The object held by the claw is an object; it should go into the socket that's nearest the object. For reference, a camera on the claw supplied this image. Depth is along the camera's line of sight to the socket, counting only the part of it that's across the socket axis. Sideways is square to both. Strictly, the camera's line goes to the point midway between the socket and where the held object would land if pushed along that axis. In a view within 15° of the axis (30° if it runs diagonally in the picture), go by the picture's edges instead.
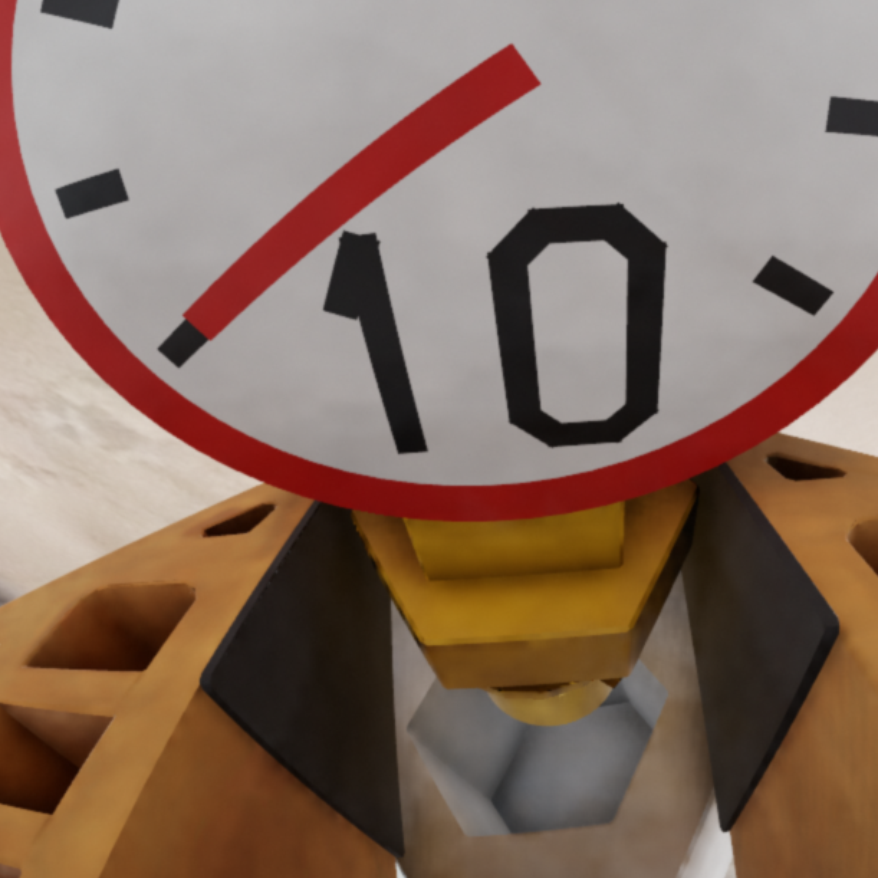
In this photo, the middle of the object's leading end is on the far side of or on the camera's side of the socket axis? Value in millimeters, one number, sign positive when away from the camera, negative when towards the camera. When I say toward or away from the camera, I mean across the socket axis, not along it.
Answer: 0.3

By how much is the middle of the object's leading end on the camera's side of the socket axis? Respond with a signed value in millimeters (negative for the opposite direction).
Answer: -0.3

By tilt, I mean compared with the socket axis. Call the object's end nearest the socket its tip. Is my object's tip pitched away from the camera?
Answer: Yes.

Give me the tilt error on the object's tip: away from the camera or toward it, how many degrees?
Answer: Away from the camera, 6°

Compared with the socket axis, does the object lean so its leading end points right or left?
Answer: left

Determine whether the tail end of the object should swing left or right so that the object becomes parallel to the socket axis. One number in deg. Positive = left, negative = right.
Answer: 8

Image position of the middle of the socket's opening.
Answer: (531, 714)

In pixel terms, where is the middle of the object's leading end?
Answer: (550, 670)

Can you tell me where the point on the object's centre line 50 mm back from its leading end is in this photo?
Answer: (487, 250)

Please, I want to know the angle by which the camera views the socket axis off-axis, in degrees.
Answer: 28 degrees

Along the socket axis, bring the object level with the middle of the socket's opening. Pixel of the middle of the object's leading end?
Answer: (563, 692)
